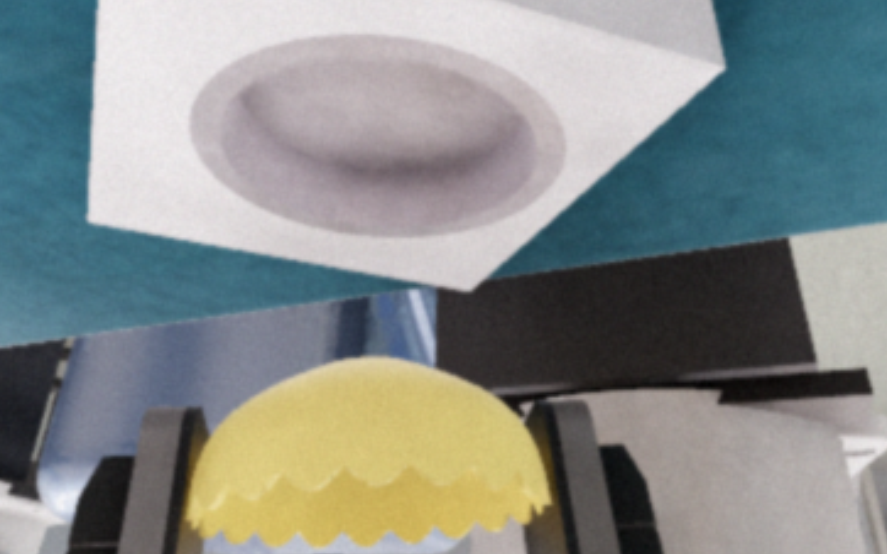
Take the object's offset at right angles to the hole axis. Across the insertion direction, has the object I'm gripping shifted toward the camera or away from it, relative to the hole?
It has shifted away from the camera.
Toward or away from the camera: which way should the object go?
Toward the camera
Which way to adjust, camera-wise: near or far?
Near.
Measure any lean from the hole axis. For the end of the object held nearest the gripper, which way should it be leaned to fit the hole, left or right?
left
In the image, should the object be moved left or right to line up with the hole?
Left
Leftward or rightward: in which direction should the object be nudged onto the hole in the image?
Leftward
